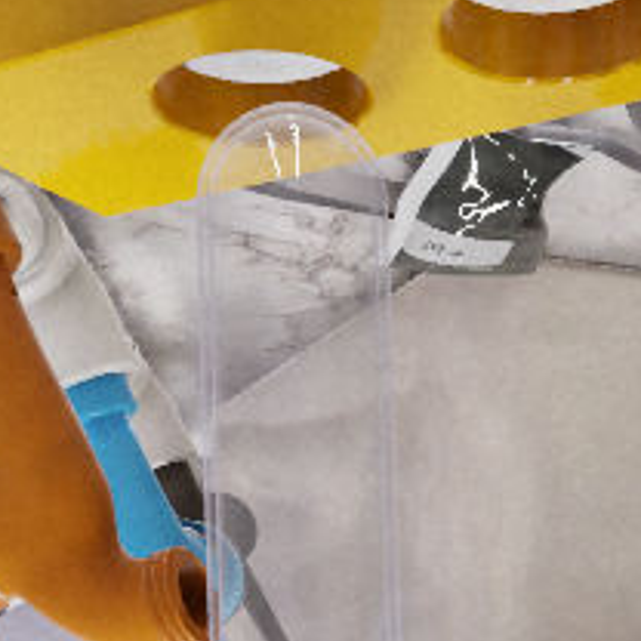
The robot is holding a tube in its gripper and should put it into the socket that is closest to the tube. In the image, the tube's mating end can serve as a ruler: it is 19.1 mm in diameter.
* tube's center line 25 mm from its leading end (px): (297, 356)
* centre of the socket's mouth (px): (262, 102)
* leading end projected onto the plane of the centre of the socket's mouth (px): (289, 102)
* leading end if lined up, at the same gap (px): (262, 111)
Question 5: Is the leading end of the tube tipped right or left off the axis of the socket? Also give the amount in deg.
0.1° left
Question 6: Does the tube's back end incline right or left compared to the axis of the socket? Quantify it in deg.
0.1° right
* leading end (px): (289, 111)
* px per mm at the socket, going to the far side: 4.2
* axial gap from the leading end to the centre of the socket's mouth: 0.9 mm
